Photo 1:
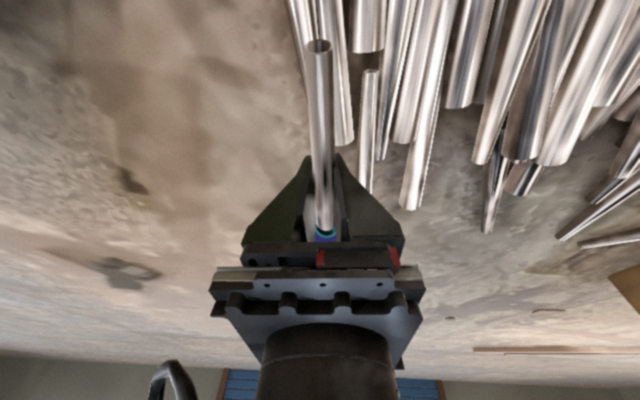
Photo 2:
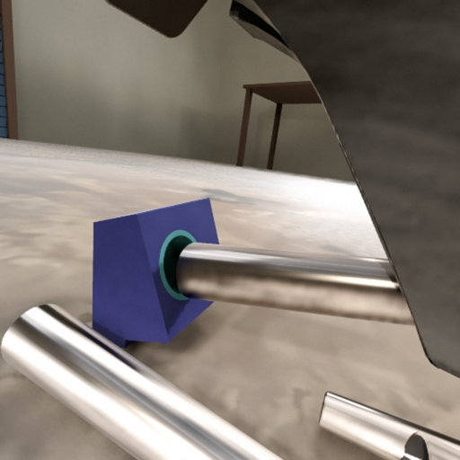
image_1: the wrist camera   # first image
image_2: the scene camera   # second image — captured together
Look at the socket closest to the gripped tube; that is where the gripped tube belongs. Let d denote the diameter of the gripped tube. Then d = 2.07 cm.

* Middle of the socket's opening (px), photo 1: (326, 224)
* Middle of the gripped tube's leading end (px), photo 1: (326, 221)
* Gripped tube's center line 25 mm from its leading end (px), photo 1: (325, 210)
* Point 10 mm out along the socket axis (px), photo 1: (326, 221)
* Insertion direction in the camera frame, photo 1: [0.11, 0.38, 0.92]
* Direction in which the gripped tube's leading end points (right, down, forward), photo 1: [0.04, 0.49, 0.87]
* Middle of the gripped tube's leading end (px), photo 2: (193, 270)
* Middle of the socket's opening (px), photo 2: (183, 264)
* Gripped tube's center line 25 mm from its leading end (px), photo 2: (253, 276)
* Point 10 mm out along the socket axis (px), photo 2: (205, 262)
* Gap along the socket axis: 4.0 mm
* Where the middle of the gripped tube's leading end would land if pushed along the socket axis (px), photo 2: (185, 270)
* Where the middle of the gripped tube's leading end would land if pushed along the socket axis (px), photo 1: (326, 222)

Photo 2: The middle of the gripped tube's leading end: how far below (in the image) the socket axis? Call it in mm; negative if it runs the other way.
2.4

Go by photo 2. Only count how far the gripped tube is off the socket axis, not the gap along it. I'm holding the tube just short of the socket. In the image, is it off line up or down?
down

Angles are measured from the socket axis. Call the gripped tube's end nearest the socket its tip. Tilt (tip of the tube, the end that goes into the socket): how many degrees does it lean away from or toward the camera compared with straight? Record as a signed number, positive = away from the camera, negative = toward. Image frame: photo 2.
2°

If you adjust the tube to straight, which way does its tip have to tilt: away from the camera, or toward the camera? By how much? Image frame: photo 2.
Toward the camera, 2 degrees

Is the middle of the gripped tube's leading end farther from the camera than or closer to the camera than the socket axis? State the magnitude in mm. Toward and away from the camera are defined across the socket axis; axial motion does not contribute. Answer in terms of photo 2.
0.9 mm farther

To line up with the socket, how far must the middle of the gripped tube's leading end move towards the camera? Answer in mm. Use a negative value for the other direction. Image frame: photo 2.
0.9

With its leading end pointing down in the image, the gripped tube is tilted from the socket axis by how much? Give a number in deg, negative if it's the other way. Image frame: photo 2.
-8

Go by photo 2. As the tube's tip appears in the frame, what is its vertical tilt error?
Tip tilted up

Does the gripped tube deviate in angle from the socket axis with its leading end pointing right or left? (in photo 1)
Left
